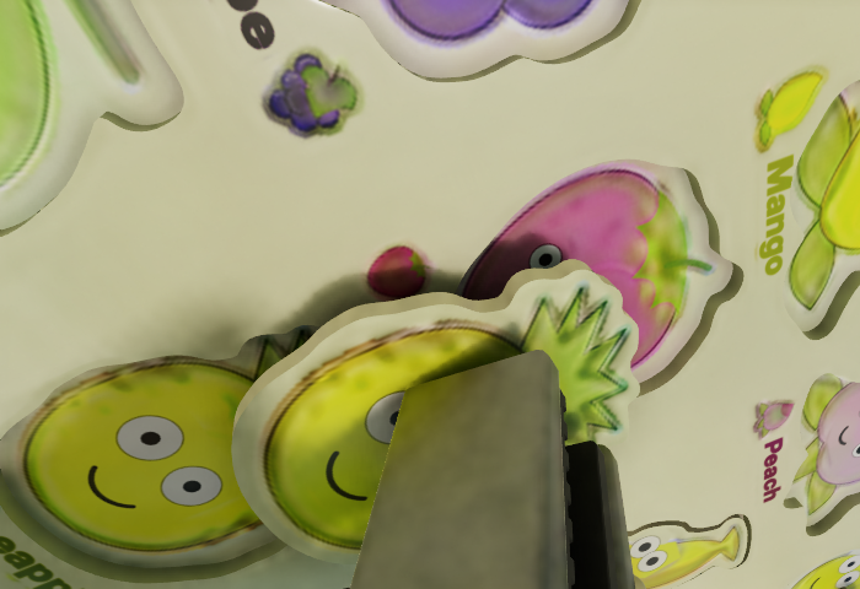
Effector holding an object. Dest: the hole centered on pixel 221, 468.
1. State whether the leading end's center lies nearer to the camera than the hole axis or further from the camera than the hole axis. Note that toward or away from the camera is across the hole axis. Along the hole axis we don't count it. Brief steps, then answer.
Leading end at [451, 416], hole at [221, 468]
Gap along the axis ≈ 11.3 mm
Pushed straight in, it lands at [436, 372]
Its miss has a component of 70.9 px nearer to the camera
Scale that way ≈ 4.43 px/mm
Offset = 70.9 / 4.43 = 16.0 mm
Final answer: nearer
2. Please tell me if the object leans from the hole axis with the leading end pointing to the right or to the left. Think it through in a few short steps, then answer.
Leading end at [451, 416]
10 mm back along its center line: [468, 463]
If it were straight, that would be at [466, 464]
The difference has a component of 2.1 px to the right
At about 6.92 px/mm, that's 2.1 / 6.92 = 0.3 mm
Its tail end leans asin(0.3 / 10) = 2° that way, so its leading end points to the left
Final answer: left
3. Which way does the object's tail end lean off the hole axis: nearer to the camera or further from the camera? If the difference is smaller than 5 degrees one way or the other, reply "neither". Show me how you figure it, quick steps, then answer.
If it were straight, the object would be seen about 44° from end-on
It's seen about 44° from end-on
Its tail end leans 44 - 44 = 0°
Final answer: neither
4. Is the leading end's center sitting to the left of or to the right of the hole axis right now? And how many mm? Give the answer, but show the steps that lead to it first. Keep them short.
Leading end at [451, 416], hole at [221, 468]
Gap along the axis ≈ 11.3 mm
Pushed straight in, it lands at [436, 372]
Its miss has a component of 221.1 px to the right
Scale that way ≈ 6.06 px/mm
Offset = 221.1 / 6.06 = 36.5 mm
Final answer: right, 36.5 mm
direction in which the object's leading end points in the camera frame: [-0.28, -0.49, 0.83]
